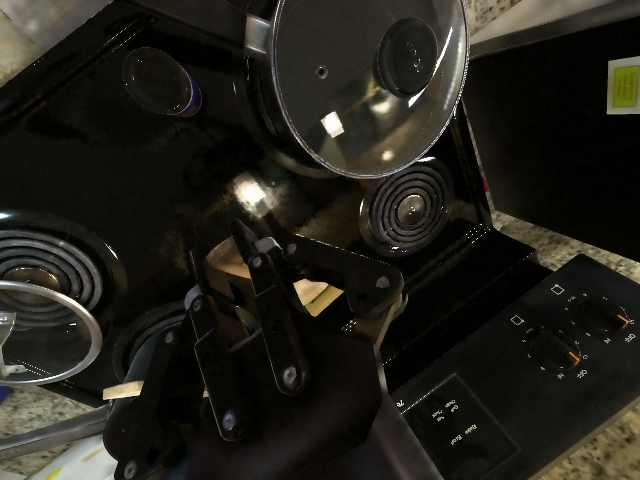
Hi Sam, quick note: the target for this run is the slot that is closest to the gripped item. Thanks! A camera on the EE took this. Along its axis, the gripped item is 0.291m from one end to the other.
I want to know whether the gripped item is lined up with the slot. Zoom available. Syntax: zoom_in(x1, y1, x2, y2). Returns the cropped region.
zoom_in(260, 240, 360, 340)
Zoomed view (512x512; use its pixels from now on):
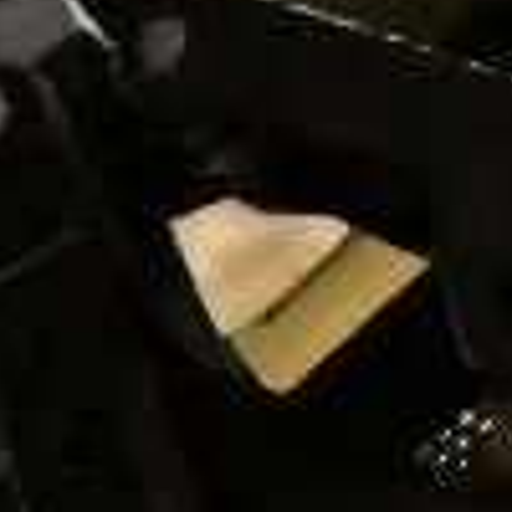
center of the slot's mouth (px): (311, 265)
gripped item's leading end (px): (295, 274)
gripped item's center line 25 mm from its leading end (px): (278, 267)

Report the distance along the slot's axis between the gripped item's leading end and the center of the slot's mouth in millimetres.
Hard to tell at this size: probably 0 to 42 mm. A closer look would help.
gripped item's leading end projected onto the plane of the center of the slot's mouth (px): (302, 280)

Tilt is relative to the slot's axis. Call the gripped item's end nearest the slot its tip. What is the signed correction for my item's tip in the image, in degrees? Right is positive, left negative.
7.2°

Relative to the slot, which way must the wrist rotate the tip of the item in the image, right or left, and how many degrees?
Right, 7.2 degrees

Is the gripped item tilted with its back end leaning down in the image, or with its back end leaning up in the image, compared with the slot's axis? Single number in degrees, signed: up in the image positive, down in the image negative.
-8.7

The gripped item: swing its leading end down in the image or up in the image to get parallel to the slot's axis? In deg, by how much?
8.7° down

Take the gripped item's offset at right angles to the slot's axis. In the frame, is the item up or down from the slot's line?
It's down from the line in the frame.
